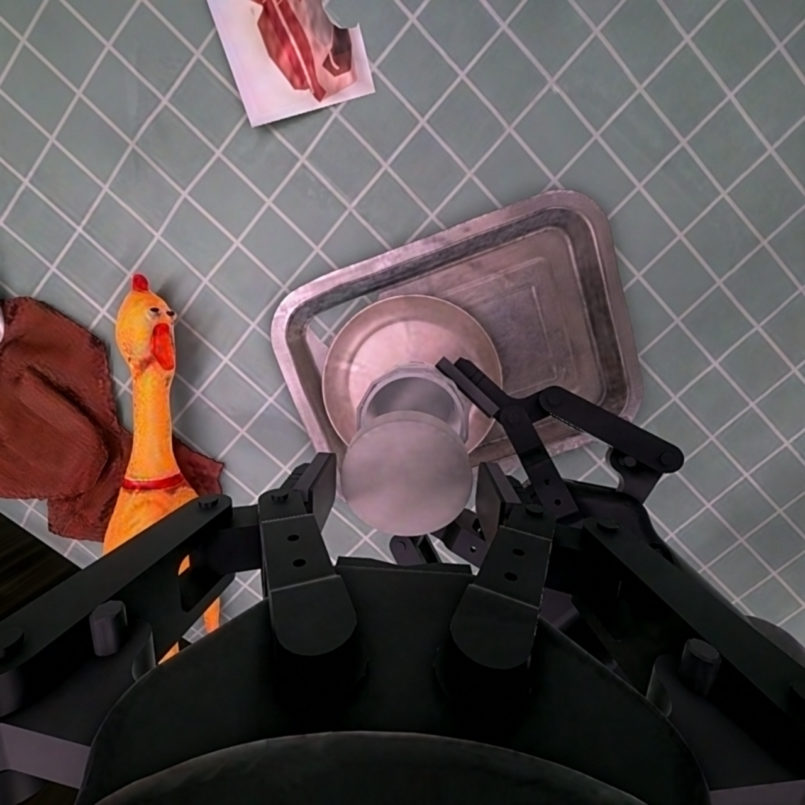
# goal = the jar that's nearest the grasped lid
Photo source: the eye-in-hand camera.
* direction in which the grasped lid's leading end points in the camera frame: [0.04, -0.35, 0.94]
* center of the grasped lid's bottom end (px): (410, 470)
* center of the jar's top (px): (412, 424)
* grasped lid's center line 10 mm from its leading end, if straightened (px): (410, 480)
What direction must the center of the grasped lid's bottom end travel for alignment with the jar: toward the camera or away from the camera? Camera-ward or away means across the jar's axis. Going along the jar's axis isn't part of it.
toward
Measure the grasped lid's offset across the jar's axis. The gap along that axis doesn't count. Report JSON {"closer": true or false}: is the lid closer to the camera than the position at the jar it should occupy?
{"closer": false}
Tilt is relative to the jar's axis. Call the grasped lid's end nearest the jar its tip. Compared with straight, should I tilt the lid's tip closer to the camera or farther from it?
Farther from the camera.
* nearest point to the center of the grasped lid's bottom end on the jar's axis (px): (412, 429)
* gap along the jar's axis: 7.0 mm
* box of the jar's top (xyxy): [361, 372, 465, 472]
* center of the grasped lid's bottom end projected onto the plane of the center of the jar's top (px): (410, 464)
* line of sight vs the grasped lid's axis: 31°
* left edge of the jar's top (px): (359, 424)
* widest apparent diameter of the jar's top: 105 px
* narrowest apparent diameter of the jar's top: 100 px
